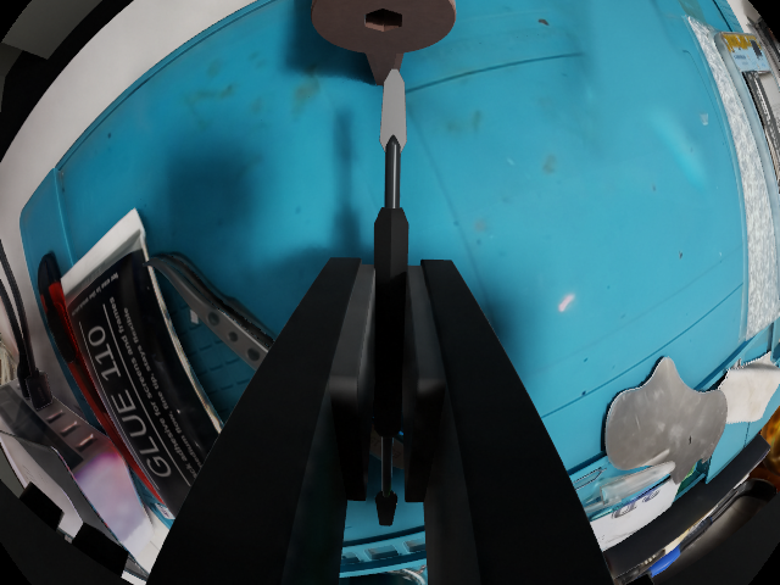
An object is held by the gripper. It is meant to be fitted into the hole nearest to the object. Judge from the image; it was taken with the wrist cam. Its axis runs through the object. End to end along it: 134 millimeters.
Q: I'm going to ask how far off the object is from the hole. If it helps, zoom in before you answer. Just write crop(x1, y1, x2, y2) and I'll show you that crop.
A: crop(260, 0, 570, 310)
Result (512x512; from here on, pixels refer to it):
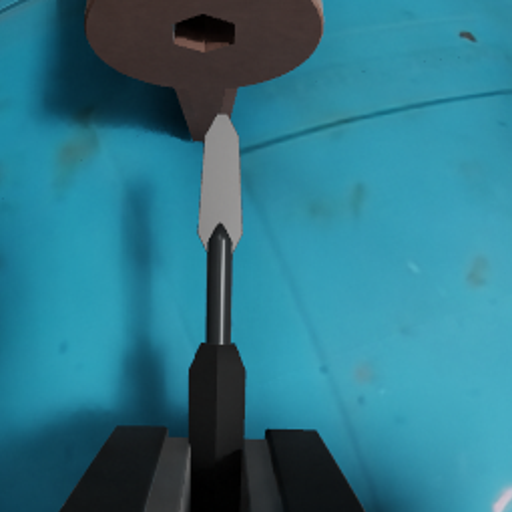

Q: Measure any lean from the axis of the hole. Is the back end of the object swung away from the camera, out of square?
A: Yes

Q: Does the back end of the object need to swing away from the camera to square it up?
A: No
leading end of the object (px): (222, 114)
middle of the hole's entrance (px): (203, 33)
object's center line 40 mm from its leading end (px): (216, 443)
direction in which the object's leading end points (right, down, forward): [0.02, -0.95, -0.32]
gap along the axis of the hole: 12.6 mm
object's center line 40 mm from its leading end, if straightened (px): (220, 452)
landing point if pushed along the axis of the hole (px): (222, 35)
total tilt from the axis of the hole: 8 deg
